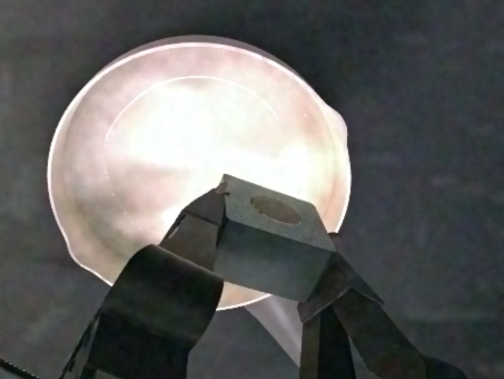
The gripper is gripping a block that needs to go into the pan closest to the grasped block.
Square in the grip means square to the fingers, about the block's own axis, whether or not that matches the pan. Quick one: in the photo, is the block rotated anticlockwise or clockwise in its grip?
It's rotated anticlockwise in its grip.

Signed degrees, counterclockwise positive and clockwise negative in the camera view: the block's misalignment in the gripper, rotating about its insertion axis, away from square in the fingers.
9°

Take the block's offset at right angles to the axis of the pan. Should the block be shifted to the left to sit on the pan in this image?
Yes

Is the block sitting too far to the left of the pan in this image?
No

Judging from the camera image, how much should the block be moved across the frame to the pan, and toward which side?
22.6 mm toward the left

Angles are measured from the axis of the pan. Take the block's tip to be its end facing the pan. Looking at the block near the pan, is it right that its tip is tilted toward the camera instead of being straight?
No

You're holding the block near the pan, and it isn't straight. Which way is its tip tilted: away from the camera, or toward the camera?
away

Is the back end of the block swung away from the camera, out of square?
No

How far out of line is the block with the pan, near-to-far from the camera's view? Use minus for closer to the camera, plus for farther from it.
+8.2 mm

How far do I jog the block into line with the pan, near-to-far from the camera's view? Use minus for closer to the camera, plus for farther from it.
-8.2 mm
